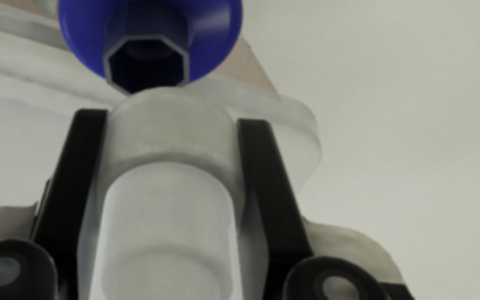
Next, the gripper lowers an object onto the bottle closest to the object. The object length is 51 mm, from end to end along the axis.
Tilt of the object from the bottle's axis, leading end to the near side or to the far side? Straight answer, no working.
Far side
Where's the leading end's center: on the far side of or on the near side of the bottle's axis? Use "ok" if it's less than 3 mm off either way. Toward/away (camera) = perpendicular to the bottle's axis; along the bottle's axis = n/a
ok
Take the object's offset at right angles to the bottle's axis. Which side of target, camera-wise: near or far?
Near.
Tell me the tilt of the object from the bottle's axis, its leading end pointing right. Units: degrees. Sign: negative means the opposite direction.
1
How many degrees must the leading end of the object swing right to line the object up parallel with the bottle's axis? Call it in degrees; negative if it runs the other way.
-1
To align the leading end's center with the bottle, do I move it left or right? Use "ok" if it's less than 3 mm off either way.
Left
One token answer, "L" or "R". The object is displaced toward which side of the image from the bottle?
R
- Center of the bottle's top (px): (146, 69)
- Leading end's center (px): (169, 142)
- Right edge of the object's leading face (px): (239, 146)
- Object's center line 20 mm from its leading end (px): (167, 223)
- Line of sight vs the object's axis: 41°
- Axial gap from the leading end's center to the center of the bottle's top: 25 mm
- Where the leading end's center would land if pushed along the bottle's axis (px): (170, 63)
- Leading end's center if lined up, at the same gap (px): (142, 148)
